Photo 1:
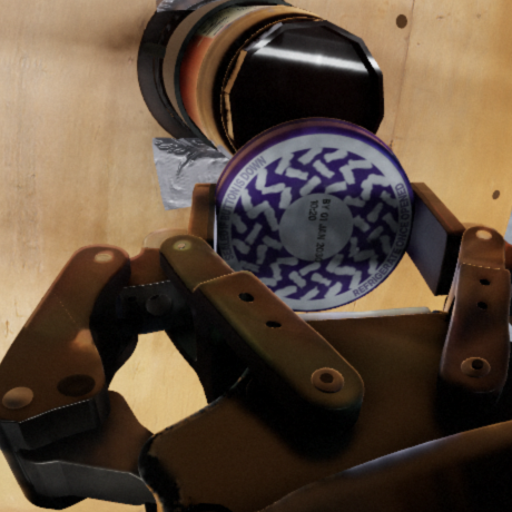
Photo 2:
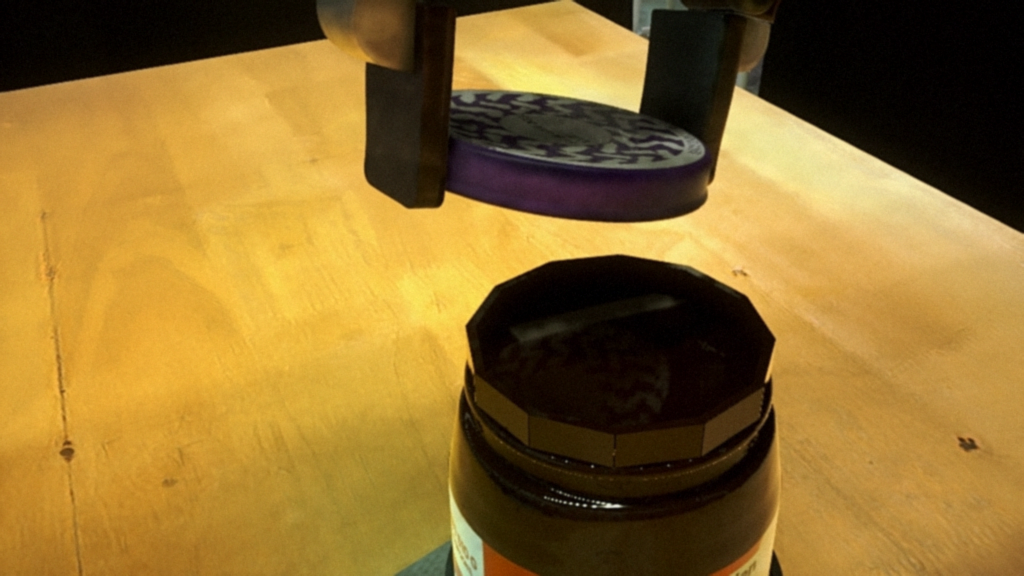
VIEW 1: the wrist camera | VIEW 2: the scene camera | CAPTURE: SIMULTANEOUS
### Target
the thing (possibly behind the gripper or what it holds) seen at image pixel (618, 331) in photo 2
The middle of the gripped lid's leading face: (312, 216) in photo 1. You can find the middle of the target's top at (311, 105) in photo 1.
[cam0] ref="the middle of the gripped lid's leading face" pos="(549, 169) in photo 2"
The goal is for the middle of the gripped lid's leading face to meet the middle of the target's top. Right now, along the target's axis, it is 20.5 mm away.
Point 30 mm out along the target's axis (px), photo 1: (349, 122)
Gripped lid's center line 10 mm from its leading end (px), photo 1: (317, 229)
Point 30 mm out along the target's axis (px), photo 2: (624, 195)
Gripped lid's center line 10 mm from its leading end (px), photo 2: (557, 123)
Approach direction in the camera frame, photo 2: [0.03, 0.84, 0.54]
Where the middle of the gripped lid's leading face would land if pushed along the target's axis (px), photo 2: (550, 252)
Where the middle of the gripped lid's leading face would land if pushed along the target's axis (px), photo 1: (291, 195)
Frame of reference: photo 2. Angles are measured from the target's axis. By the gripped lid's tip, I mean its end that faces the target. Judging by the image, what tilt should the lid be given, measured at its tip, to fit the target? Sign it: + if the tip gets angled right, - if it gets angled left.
9°
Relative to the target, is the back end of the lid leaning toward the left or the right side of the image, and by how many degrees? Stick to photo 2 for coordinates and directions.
Toward the right side, 9 degrees
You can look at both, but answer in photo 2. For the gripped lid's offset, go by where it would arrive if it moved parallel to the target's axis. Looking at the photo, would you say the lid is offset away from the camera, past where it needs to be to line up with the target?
Yes
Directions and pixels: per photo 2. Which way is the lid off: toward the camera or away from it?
Away from the camera, 30.4 mm.
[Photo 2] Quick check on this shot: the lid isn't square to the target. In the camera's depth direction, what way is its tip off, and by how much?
Toward the camera, 11°
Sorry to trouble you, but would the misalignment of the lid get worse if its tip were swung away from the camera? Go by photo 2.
No
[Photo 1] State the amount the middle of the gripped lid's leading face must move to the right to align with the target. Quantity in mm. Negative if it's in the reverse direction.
6.4
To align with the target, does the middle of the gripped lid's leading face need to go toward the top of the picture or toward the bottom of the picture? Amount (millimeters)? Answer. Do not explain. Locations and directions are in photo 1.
33.1 mm up
